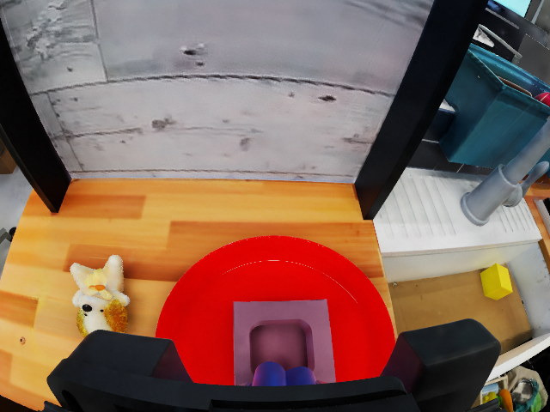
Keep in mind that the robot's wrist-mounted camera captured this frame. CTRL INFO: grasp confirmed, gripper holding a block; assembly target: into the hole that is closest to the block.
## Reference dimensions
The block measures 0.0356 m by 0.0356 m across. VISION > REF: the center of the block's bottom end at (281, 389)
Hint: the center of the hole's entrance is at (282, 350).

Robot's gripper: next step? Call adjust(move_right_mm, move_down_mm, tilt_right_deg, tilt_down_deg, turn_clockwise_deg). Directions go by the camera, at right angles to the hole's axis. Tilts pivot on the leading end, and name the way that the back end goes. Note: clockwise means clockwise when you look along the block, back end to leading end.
adjust(1.5, -26.0, 6, -23, -13)
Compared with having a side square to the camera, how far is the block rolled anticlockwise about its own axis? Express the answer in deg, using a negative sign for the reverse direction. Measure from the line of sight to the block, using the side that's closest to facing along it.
-13.1
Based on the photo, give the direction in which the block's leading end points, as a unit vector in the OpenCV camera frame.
[0.01, 0.20, 0.98]
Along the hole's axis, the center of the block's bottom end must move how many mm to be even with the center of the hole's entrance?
Unclear when looking along the axis: probably 2 to 22 mm. A look from the side would settle it.
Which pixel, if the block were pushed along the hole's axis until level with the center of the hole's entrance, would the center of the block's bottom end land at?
(280, 388)
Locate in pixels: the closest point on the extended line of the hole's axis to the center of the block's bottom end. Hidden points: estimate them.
(284, 348)
